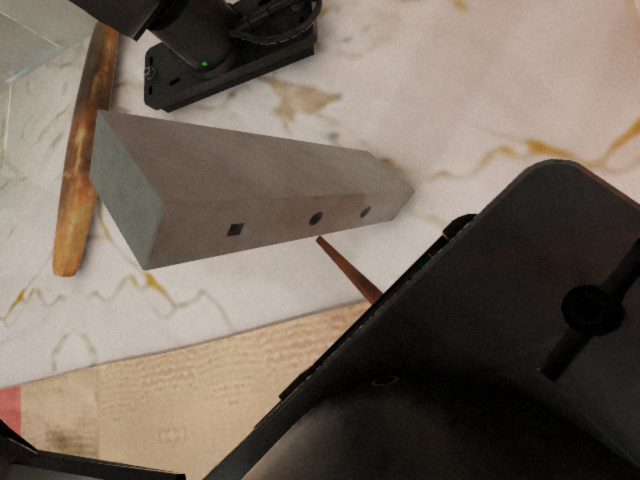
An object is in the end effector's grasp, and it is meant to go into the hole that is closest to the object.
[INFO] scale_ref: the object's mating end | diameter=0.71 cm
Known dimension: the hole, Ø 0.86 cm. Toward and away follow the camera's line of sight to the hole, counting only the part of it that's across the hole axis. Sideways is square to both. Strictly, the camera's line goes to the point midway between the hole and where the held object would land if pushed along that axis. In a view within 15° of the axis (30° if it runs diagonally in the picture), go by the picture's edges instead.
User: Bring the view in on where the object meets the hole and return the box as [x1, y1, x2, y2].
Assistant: [260, 170, 370, 280]
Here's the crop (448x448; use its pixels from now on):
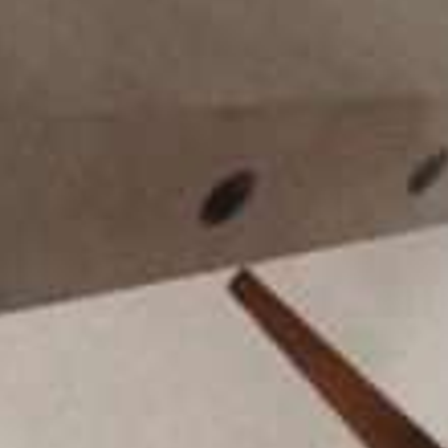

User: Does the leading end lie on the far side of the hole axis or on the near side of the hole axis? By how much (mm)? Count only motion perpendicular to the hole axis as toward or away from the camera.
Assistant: near side, 4.5 mm

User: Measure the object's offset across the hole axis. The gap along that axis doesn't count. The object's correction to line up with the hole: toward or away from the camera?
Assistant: Away

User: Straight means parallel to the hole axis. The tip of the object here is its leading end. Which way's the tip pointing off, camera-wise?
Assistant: Toward the camera.

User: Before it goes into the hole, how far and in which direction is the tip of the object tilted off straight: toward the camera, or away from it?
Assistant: 10° toward the camera

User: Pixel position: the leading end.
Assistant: (233, 276)

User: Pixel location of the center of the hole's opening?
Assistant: (228, 198)

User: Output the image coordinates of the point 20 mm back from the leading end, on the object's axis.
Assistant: (358, 404)

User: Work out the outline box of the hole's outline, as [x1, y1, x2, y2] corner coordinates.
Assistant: [199, 170, 256, 226]

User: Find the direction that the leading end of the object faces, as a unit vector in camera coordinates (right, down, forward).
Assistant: [-0.68, -0.70, 0.22]

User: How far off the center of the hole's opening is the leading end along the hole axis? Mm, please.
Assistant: 9.6 mm

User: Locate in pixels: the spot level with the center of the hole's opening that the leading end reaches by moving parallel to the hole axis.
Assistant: (181, 219)

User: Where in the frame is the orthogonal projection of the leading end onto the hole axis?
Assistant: (280, 253)
